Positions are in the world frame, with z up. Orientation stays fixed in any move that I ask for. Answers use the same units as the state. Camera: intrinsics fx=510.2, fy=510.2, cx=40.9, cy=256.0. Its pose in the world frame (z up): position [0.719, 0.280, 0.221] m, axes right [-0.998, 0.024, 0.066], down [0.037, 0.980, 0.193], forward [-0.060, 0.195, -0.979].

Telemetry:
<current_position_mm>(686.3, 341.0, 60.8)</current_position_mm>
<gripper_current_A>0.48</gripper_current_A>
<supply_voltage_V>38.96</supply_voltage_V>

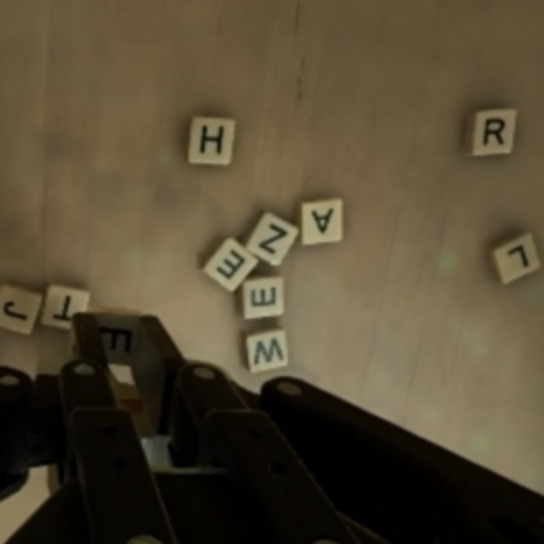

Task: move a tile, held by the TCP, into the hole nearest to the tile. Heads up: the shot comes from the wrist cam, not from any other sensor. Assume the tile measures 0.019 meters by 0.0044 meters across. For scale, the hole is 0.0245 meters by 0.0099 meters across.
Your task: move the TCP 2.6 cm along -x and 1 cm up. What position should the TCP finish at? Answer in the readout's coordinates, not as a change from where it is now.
(660.3, 341.0, 70.8)
